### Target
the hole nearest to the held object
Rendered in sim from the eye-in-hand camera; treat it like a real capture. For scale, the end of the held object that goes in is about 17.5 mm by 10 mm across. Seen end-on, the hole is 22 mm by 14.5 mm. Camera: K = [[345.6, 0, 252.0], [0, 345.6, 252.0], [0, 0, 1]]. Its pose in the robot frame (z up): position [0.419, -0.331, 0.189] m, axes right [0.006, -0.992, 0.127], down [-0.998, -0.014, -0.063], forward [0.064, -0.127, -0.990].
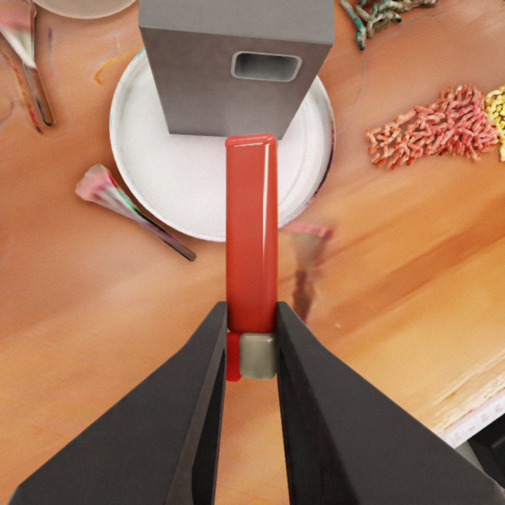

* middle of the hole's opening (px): [265, 67]
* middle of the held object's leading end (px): [251, 137]
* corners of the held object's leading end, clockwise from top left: [223, 134], [274, 130], [278, 140], [232, 144]
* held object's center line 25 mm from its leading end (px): [251, 210]
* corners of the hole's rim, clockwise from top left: [236, 52], [300, 57], [290, 80], [233, 76]
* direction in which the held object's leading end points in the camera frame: [0.00, -1.00, 0.02]
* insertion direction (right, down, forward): [0.01, -1.00, 0.06]
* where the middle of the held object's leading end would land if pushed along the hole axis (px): [252, 57]
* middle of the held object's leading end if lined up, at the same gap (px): [265, 144]

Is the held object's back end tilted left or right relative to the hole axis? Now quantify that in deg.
0 degrees

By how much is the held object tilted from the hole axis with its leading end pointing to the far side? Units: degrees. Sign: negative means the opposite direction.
-2

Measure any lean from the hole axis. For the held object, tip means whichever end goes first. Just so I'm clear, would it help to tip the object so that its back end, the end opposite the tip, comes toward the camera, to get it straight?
Yes

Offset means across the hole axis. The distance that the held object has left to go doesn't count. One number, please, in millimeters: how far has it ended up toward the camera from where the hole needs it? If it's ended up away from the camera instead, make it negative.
+5.8 mm

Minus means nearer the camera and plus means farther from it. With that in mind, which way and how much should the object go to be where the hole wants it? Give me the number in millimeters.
+5.8 mm

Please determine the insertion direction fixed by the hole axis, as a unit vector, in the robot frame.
[1.00, 0.00, 0.00]

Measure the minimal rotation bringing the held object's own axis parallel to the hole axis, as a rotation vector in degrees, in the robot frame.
[0, 2, -1]

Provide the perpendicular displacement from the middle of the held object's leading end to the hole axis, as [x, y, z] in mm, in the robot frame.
[0.0, -5.5, -5.1]

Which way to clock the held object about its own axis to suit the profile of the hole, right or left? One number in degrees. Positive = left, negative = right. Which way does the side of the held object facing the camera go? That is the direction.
-21

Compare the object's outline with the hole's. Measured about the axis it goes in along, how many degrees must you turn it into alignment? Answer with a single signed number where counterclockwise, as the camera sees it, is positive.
-21 degrees

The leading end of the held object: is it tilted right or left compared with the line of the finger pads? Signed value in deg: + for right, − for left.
0

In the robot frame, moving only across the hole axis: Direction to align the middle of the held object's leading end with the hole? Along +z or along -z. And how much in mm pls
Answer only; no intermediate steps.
5.1 mm -z

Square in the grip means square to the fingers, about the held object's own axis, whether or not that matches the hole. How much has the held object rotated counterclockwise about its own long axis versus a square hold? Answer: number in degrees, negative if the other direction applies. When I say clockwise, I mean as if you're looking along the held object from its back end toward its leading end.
15

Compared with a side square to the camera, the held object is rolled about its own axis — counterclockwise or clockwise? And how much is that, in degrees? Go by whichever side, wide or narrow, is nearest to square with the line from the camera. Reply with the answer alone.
14 degrees counterclockwise
